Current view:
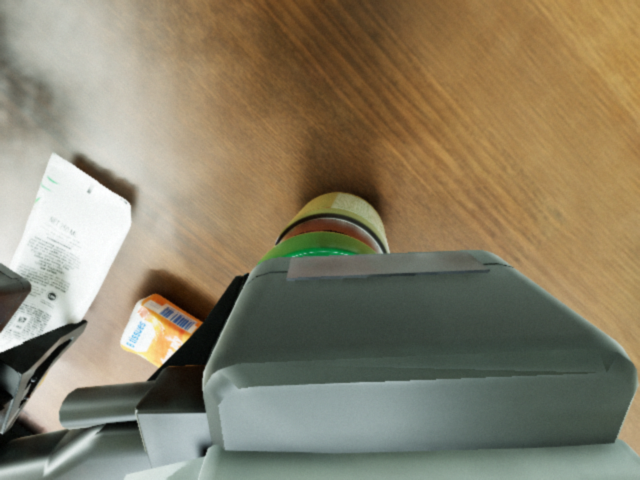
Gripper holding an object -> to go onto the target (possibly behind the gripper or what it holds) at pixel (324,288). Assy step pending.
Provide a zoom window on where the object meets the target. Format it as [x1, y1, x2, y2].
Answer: [160, 180, 420, 440]
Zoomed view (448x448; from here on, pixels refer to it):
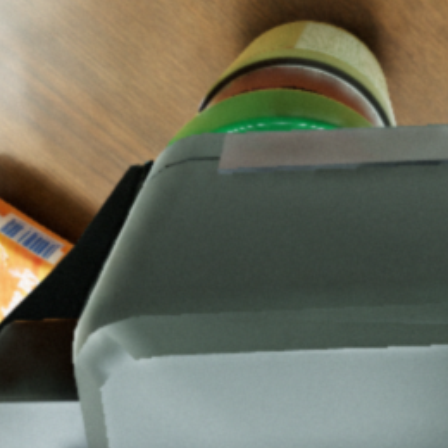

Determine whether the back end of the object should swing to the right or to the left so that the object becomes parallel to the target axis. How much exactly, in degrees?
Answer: Left, 9°

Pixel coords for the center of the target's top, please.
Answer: (283, 187)

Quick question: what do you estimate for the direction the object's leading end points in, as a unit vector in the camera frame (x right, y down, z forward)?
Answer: [-0.02, -0.34, 0.94]

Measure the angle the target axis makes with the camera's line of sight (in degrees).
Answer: 29°

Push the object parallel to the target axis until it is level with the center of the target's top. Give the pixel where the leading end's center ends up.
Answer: (282, 191)

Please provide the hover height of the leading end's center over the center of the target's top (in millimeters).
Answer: 10 mm

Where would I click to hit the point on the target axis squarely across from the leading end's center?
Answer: (278, 204)

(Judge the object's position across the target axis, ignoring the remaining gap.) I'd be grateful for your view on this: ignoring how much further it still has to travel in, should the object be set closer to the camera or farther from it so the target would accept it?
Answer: closer

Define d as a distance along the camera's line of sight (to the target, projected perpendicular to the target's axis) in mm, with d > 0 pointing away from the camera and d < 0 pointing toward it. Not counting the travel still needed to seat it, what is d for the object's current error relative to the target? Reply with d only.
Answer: 1

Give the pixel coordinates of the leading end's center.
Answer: (277, 208)

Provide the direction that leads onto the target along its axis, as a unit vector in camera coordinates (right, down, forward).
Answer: [0.14, -0.33, 0.93]
